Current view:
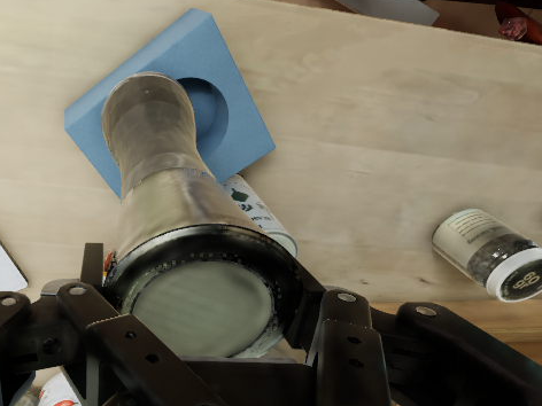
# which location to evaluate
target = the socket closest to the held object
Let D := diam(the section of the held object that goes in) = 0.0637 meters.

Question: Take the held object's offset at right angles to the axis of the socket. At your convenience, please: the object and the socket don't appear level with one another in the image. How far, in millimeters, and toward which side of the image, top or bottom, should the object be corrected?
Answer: Toward the bottom, 8 mm

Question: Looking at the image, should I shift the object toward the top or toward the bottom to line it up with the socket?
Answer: Shift it toward the bottom of the image.

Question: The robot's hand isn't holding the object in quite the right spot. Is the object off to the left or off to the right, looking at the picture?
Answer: It's off to the left.

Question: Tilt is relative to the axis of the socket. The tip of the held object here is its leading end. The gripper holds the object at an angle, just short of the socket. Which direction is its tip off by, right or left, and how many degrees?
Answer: Right, 4 degrees

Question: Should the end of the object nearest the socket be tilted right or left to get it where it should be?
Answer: left

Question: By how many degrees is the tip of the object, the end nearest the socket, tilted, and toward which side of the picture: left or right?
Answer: 4° to the right
